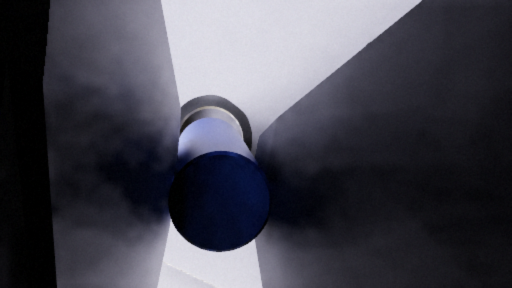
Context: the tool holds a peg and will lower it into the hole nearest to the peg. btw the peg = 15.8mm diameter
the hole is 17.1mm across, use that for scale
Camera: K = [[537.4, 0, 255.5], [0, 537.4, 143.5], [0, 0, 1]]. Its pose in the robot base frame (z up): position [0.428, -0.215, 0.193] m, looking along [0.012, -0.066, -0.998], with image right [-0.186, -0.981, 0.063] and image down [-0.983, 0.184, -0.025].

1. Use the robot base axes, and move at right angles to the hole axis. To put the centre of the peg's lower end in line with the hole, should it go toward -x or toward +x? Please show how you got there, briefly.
Move to the right ≈ -0.4 mm, along [-0.19, -0.98, 0.00]
Move toward the bottom of the picture ≈ -2.8 mm, along [-0.98, 0.19, 0.00]
x: -0.4 × -0.19 + -2.8 × -0.98 = 2.8 mm
So: +x

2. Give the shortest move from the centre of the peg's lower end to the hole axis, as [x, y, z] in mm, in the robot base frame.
[2.8, -0.2, 0.0]

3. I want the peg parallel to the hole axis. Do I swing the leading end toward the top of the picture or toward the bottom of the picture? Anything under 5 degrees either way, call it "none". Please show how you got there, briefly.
Leading end at [210, 149]
30 mm back along its center line: [215, 176]
If it were straight, that would be at [206, 147]
The difference has a component of 28.7 px toward the bottom of the picture
At about 5.4 px/mm, that's 28.7 / 5.4 = 5.3 mm
Its top leans asin(5.3 / 30) = 10° that way, so its leading end points toward the top of the picture
So: down

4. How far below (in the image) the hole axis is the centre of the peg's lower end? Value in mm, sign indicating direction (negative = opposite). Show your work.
Leading end at [210, 149], hole at [209, 139]
Gap along the axis ≈ 7.6 mm
Pushed straight in, it lands at [211, 150]
Its miss has a component of 11.1 px toward the bottom of the picture
Scale that way ≈ 3.93 px/mm
Offset = 11.1 / 3.93 = 2.8 mm
So: 2.8

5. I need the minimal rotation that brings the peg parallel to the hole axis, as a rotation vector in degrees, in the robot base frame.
[-1, 11, 0]
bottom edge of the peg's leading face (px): [210, 182]
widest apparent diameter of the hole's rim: 68 px
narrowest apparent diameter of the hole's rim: 66 px
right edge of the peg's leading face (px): [243, 149]
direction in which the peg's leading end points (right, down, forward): [-0.12, -0.15, 0.98]
